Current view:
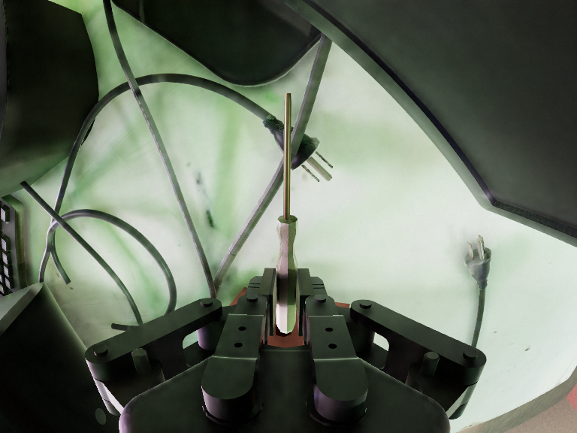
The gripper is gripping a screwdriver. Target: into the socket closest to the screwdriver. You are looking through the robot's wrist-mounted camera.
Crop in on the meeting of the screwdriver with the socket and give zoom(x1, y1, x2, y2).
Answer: zoom(220, 260, 340, 380)
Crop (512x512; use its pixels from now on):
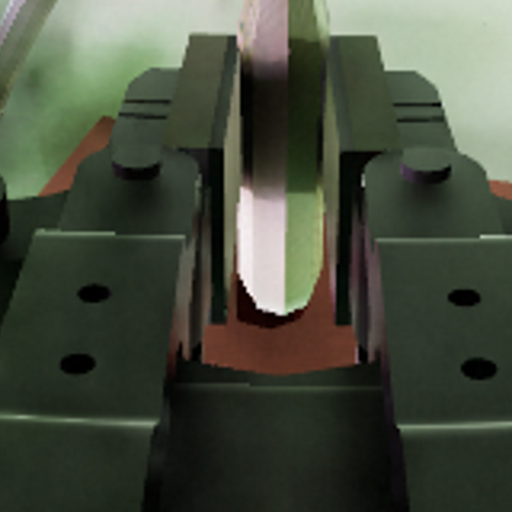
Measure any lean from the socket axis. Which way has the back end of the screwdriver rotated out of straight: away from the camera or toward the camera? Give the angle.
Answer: Toward the camera, 7.8°
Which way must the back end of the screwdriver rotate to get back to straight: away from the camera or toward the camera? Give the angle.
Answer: Away from the camera, 7.8°
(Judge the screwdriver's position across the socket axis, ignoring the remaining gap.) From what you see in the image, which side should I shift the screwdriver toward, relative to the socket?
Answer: The left
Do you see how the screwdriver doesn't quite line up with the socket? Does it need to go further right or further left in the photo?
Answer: It needs to go further left.
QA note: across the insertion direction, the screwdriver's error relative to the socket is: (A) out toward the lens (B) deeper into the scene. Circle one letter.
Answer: A
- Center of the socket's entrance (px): (267, 299)
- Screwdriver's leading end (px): (280, 287)
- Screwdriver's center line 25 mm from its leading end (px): (280, 163)
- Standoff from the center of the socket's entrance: 8.3 mm
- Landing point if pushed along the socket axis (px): (280, 328)
